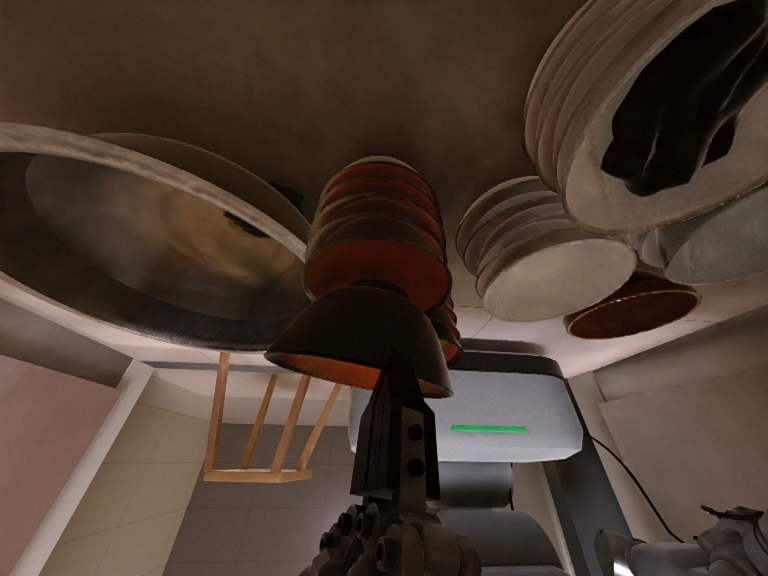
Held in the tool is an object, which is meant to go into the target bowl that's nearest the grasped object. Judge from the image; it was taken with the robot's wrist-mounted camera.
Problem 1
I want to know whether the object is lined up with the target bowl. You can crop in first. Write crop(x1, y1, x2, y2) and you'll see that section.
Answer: crop(270, 140, 580, 450)
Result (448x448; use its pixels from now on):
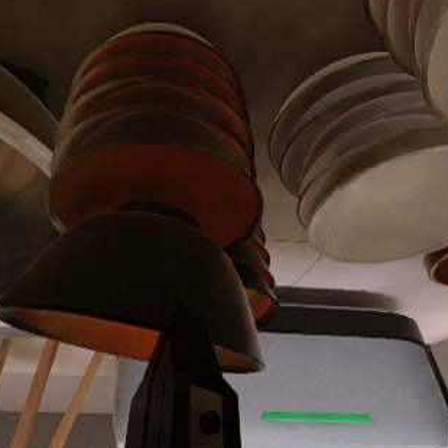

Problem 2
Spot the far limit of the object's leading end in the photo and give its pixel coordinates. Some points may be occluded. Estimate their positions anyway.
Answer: [157, 244]

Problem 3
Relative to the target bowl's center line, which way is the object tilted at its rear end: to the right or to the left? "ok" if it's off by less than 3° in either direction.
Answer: left

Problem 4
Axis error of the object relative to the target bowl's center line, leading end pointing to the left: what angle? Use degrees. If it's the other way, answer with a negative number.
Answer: -10.0

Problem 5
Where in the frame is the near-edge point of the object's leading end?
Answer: [157, 201]

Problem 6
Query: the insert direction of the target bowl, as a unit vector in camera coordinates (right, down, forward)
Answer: [0.01, -0.81, 0.58]

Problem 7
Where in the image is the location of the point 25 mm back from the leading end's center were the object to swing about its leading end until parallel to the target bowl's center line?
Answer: [156, 265]

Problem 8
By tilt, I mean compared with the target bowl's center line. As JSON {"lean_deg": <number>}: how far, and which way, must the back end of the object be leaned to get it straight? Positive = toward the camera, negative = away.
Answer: {"lean_deg": 6.1}

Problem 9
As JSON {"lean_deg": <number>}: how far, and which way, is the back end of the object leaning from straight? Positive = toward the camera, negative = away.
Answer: {"lean_deg": -6.1}

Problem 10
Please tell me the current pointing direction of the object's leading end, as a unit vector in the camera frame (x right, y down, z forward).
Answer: [0.19, -0.85, 0.49]

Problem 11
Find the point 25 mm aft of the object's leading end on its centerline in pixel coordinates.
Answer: [147, 266]

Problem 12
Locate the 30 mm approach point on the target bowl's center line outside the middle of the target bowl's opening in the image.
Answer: [152, 265]

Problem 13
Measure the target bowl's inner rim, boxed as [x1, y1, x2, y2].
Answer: [49, 143, 258, 265]

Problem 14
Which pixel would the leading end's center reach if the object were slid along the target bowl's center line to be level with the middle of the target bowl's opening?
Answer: [157, 214]

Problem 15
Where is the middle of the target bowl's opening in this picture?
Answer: [154, 219]

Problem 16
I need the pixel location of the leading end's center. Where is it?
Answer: [157, 225]

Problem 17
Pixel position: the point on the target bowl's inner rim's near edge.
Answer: [156, 143]

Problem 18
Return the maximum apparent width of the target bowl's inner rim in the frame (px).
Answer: 209

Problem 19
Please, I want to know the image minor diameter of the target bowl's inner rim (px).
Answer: 122

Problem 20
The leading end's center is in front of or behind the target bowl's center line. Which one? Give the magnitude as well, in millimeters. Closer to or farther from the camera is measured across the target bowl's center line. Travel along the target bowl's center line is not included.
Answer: 5.4 mm in front

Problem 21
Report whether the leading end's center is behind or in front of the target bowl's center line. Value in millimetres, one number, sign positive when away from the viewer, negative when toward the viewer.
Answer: -5.4

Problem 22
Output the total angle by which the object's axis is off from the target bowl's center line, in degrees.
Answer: 11.7
